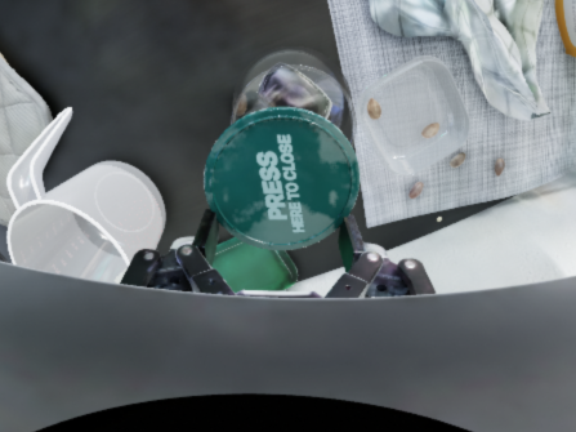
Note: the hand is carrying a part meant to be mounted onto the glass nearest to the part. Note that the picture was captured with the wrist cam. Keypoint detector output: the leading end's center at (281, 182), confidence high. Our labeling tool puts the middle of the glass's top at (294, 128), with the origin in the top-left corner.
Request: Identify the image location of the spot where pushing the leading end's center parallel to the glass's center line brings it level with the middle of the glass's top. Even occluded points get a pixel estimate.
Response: (281, 176)
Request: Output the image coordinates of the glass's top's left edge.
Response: (230, 129)
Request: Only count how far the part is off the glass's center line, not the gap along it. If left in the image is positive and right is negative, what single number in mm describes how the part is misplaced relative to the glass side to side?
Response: +7.4 mm
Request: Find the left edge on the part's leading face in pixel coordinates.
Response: (205, 184)
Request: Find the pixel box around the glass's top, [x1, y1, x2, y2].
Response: [230, 65, 357, 186]
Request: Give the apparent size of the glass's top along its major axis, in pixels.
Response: 126 px
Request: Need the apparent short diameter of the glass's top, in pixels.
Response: 121 px
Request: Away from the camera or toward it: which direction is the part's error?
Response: Away from the camera.
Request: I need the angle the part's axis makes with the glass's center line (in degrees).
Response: 1°
